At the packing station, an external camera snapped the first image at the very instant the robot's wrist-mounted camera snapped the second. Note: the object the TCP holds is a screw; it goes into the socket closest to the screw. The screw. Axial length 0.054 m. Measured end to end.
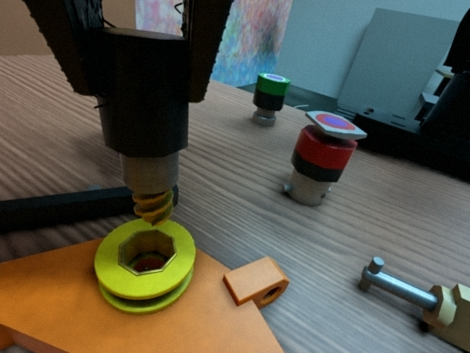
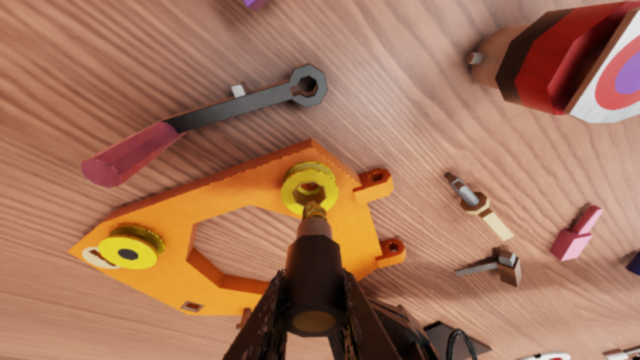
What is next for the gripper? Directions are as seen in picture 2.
Tilt the screw's rear end 2.8 degrees to the right and 2.3 degrees away from the viewer, pivoting on its leading end. Shift the screw 2 mm to the left and 2 mm away from the viewer. Then slide it straight in.
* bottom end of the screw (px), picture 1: [154, 215]
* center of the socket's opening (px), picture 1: [148, 249]
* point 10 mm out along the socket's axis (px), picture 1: [147, 230]
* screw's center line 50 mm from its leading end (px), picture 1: [143, 50]
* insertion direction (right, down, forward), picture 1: [-0.18, 0.82, 0.55]
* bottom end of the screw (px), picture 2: [314, 208]
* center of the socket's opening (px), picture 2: [309, 195]
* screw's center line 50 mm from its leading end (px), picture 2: [314, 309]
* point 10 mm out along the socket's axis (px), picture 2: [310, 206]
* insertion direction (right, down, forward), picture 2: [-0.07, -0.55, 0.83]
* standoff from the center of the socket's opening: 15 mm
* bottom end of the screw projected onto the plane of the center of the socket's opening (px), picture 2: [313, 192]
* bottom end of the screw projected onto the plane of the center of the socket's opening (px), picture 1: [154, 244]

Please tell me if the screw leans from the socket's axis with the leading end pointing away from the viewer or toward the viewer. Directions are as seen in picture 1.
toward

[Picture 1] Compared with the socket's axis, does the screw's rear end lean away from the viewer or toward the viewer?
away
